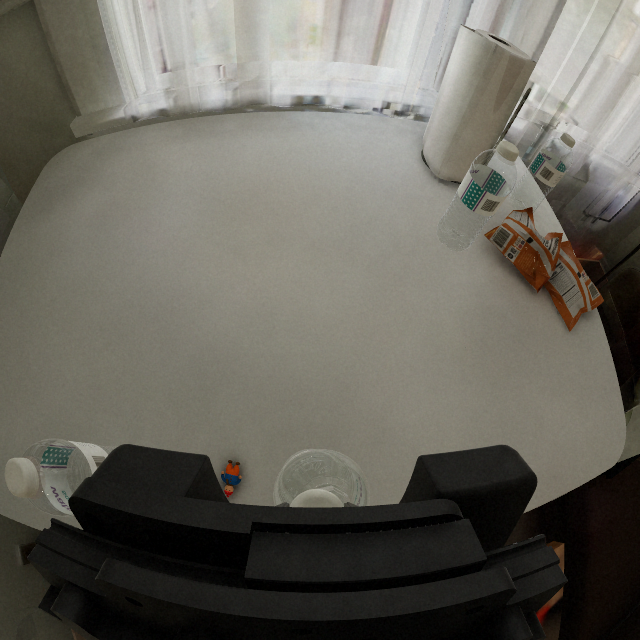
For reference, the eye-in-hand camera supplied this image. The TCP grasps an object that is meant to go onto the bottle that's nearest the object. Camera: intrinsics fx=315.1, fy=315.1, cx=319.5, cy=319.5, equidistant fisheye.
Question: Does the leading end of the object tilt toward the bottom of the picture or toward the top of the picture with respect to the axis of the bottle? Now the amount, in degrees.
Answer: Down, 4.8 deg
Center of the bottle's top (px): (329,508)
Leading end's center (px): (316,515)

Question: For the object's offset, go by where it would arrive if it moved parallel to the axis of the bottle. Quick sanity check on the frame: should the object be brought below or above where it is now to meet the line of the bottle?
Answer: Above

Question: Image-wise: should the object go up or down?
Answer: Up
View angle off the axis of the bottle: 12.7 deg
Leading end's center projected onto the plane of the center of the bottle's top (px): (316,513)
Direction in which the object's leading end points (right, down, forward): [-0.01, 0.47, 0.88]
